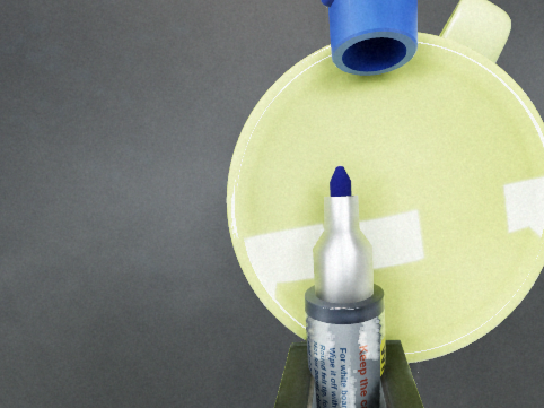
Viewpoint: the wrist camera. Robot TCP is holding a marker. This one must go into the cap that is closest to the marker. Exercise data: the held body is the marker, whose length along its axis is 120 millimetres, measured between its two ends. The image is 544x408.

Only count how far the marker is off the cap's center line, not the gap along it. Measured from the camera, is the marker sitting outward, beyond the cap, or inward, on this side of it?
Inward

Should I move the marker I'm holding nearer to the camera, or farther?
I should move it farther.

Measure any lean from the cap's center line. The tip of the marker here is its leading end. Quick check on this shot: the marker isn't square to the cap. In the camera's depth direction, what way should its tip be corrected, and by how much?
Away from the camera, 4°

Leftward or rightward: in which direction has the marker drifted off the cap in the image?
Leftward

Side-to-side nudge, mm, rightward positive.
8.0 mm

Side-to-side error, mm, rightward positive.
-8.0 mm
